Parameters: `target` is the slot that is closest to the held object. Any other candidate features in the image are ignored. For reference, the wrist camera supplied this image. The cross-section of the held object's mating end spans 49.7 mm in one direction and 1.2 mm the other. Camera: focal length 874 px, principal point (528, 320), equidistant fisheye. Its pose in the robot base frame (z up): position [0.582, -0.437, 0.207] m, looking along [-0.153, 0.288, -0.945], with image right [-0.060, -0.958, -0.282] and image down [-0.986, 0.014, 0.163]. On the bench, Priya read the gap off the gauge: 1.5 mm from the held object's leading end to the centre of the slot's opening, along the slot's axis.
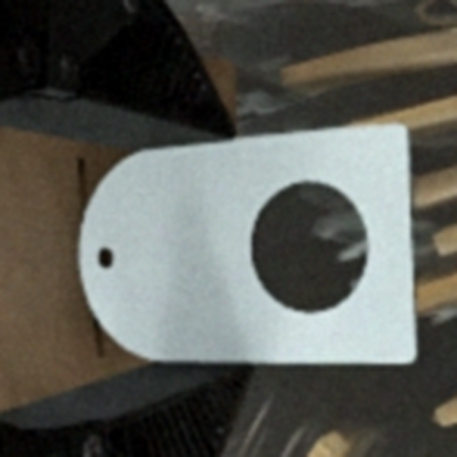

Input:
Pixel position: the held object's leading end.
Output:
(80, 259)

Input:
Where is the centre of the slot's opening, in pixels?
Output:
(89, 259)

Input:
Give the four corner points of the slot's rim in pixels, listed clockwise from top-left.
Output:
(77, 158), (84, 158), (105, 357), (98, 359)

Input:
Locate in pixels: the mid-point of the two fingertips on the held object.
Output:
(197, 253)

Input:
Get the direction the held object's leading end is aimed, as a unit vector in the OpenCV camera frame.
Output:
[-0.98, 0.01, 0.20]

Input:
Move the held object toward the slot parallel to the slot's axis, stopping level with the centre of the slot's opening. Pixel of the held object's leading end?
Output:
(76, 259)

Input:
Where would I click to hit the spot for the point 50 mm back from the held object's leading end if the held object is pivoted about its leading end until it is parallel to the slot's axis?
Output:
(239, 247)

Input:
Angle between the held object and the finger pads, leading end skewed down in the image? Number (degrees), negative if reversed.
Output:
-1

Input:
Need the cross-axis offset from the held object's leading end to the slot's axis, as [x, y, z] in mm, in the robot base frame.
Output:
[-0.4, 0.0, -4.5]

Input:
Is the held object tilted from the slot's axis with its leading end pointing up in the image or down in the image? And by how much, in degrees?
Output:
up, 1°

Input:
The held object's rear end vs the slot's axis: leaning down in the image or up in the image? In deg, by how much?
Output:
down, 1°

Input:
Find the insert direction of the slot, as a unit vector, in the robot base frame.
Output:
[0.00, 1.00, 0.00]

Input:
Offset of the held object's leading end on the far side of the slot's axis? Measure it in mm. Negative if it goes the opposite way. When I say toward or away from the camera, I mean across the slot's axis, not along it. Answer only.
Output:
-5

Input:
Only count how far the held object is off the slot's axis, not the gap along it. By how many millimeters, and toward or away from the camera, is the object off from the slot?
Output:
5 mm toward the camera.

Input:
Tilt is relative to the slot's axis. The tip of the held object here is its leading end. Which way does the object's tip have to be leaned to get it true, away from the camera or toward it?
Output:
Away

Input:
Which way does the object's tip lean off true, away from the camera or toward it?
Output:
Toward

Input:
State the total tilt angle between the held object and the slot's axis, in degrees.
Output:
5°
